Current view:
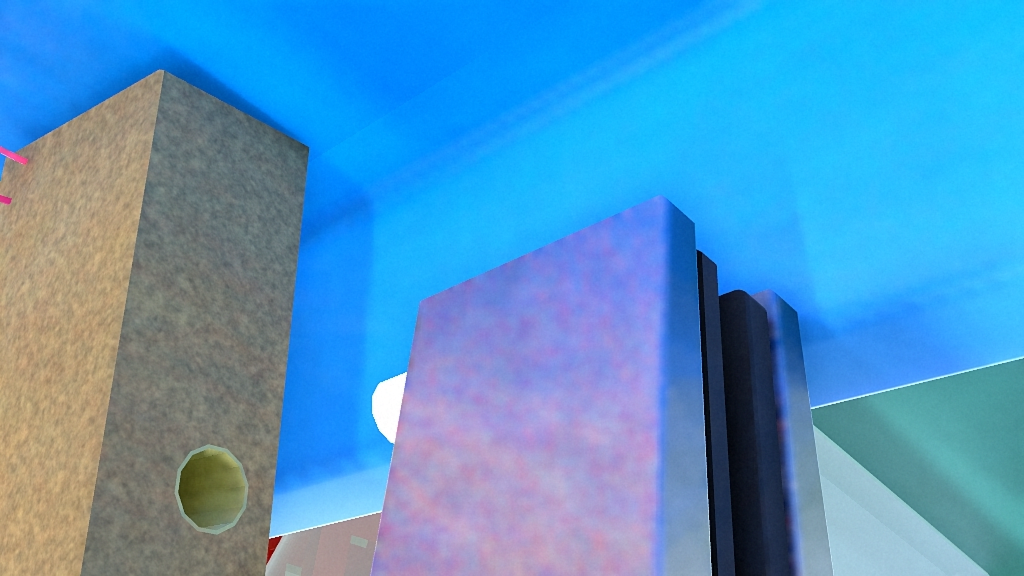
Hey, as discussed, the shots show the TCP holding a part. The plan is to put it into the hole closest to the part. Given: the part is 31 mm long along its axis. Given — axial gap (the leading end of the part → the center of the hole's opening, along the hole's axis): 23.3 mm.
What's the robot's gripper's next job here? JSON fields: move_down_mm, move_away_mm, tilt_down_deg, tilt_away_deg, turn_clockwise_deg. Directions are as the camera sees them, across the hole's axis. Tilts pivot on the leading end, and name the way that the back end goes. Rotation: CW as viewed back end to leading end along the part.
{"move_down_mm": 3.7, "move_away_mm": -3.8, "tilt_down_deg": 6, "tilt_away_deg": 0, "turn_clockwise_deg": 0}

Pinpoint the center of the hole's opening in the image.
(212, 489)

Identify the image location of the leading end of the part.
(397, 412)

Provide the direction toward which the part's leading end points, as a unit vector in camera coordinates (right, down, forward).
[-0.76, 0.32, 0.56]

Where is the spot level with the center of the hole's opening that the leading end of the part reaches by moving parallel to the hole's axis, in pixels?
(236, 447)

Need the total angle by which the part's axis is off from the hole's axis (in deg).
6 deg
